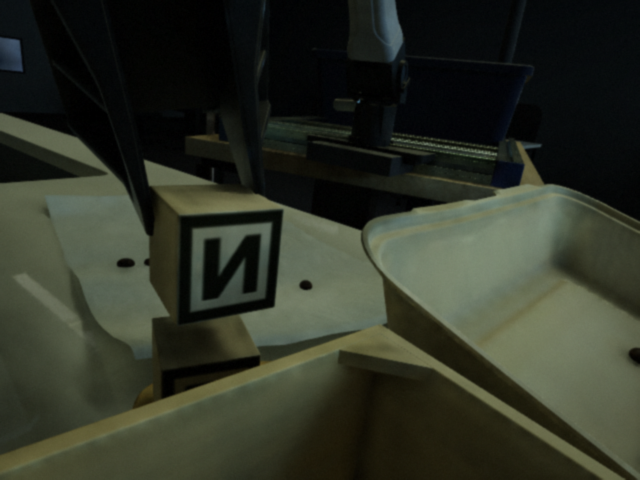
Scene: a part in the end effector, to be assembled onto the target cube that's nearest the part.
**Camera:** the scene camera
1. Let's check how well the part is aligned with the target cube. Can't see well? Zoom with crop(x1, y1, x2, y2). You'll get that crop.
crop(120, 200, 380, 460)
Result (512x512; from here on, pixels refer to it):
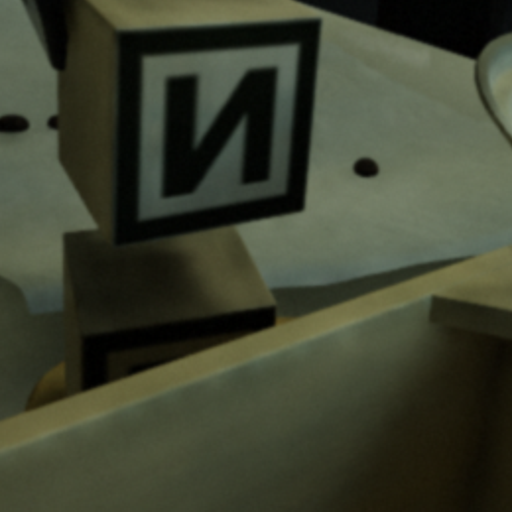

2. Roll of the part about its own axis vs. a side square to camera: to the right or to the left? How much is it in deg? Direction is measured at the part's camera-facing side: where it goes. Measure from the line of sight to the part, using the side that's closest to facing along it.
Right, 20°

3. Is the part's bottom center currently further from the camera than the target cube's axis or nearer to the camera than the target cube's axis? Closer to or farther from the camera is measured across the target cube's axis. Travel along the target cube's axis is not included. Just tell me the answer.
Nearer

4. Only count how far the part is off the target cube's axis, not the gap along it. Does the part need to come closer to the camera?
No.

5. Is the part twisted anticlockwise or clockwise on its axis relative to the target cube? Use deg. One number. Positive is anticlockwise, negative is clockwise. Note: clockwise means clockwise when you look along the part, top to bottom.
8

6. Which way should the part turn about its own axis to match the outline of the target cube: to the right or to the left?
Left

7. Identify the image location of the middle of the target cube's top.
(165, 265)

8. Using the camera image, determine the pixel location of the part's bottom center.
(178, 186)

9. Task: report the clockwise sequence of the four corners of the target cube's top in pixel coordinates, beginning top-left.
(61, 231), (231, 213), (279, 301), (79, 332)

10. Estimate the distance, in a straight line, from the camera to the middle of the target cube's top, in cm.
14.7 cm

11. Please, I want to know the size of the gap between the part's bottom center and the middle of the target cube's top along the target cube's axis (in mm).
15.6 mm

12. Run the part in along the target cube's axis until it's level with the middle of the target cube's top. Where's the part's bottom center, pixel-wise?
(175, 273)

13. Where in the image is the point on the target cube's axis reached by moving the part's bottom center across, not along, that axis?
(168, 178)

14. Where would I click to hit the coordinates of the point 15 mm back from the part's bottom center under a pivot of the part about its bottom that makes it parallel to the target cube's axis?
(181, 95)
